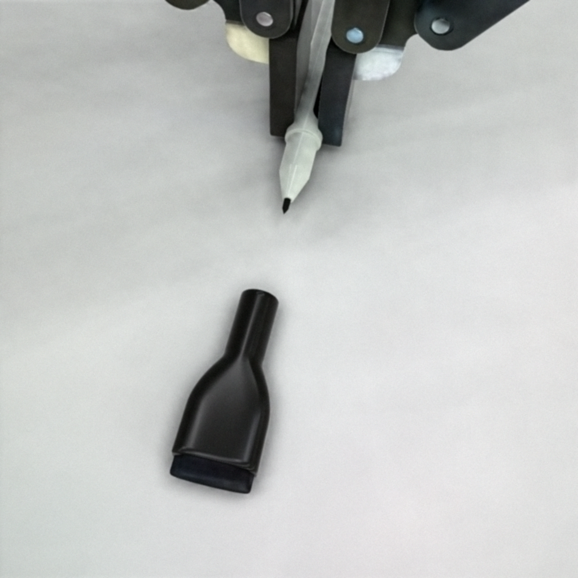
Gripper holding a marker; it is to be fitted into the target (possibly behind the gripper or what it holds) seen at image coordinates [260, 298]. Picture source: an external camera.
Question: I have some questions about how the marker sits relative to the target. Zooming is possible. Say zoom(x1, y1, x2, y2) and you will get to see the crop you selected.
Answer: zoom(160, 120, 380, 340)
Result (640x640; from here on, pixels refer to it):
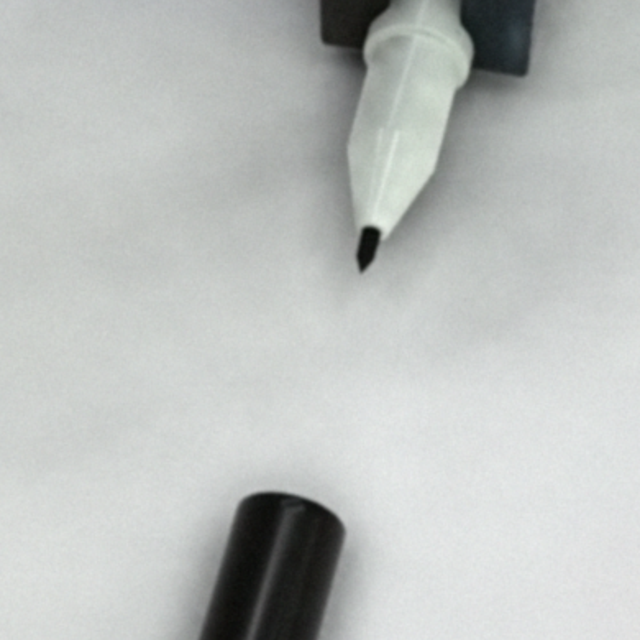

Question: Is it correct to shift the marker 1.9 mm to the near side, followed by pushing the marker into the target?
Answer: Not yet. That move goes the wrong way. Move the marker 1.9 mm to the far side. Then push it straight in.

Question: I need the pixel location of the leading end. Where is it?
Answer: (360, 275)

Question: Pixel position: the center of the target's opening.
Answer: (292, 518)

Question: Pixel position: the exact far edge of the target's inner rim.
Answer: (286, 539)

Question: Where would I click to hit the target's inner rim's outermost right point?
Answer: (339, 531)

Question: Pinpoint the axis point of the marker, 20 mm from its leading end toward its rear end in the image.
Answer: (404, 108)

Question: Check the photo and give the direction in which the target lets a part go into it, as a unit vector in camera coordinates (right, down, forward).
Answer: [-0.22, 0.86, -0.46]

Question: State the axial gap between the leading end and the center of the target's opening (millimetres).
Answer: 25.2

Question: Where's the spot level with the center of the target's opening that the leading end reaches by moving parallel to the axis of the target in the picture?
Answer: (295, 509)
